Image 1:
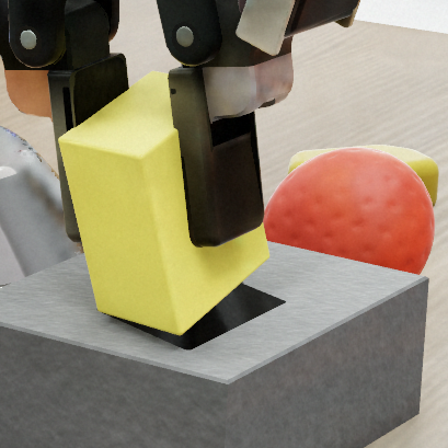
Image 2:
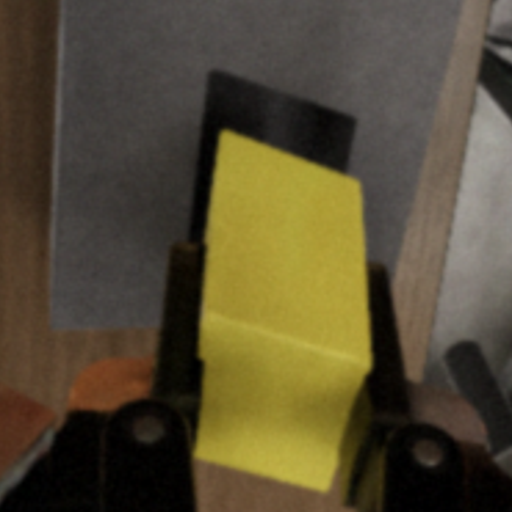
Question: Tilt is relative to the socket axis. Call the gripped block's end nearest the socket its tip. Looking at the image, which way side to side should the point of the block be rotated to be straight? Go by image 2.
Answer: Left
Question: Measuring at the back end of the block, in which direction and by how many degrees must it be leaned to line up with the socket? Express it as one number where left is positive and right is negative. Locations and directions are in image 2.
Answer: -13°
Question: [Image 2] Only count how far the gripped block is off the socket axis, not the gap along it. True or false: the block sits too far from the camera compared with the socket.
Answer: True
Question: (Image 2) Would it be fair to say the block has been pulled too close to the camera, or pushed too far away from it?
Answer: pushed
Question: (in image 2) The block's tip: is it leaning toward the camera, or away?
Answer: toward
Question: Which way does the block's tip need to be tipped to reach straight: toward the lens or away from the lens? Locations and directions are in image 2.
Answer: Away from the lens, by 7°.
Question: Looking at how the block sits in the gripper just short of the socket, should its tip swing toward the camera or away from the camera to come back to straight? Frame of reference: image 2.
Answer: Its tip should swing 7° away from the camera.
